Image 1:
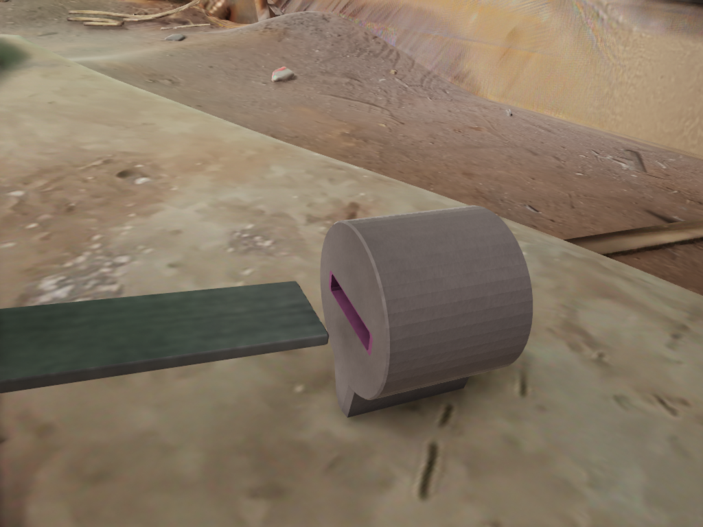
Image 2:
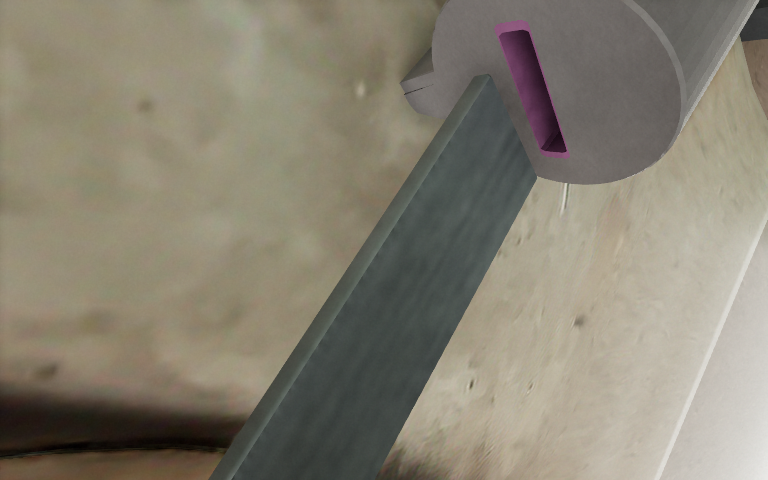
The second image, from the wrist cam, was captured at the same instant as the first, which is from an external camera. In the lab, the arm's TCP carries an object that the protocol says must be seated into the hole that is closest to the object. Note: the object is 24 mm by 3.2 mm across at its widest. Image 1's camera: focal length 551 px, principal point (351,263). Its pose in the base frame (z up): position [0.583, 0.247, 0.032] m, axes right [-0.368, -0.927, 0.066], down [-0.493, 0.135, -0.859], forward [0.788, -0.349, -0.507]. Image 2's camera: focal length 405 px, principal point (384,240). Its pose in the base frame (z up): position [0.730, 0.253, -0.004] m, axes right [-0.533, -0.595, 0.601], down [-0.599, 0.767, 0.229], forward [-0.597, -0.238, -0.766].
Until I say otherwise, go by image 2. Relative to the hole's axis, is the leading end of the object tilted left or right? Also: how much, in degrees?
left, 5°
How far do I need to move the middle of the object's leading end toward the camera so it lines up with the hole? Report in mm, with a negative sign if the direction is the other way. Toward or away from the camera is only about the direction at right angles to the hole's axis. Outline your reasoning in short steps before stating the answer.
Image 2: leading end at (509,130), hole at (535,98)
Image 1: leading end at (311,310), hole at (348,310)
Let g be the gap along the axis, d the offset away from image 2's camera, and s the offset to the right in image 2
s ≈ -0.3 mm
In image 2 it looks 6.2 mm out along the axis: 0.76 g + 0.65 d = 6.2
In image 1 it looks -1.5 mm across the axis (down is positive): 1.0 d - 0.1 s = -1.5
Solving: g = 9.5 mm, d = -1.5 mm
=> -1.5
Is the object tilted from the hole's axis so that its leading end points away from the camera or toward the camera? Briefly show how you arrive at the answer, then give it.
If it were straight, the object would be seen about 54° from end-on
It's seen about 52° from end-on
Its rear end leans 54 - 52 = 2° toward the camera, so its leading end points away from the camera
=> away
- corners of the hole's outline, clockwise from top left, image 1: (331,273), (370,333), (368,352), (330,290)
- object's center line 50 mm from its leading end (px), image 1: (90,337)
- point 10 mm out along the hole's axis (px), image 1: (311,316)
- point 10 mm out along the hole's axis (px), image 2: (506,137)
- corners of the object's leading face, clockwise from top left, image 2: (473,73), (491,70), (539,177), (523,176)
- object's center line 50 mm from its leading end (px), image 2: (349,400)
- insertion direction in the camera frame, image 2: [0.60, -0.77, 0.24]
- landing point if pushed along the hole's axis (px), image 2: (537,92)
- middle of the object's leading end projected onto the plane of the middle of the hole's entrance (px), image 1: (347,304)
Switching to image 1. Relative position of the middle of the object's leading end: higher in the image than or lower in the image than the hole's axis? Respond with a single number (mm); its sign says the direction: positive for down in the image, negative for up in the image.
-1.5
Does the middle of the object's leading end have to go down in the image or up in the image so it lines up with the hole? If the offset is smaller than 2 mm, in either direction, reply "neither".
neither
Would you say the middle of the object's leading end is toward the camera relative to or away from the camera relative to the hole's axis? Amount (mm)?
away, 0.5 mm
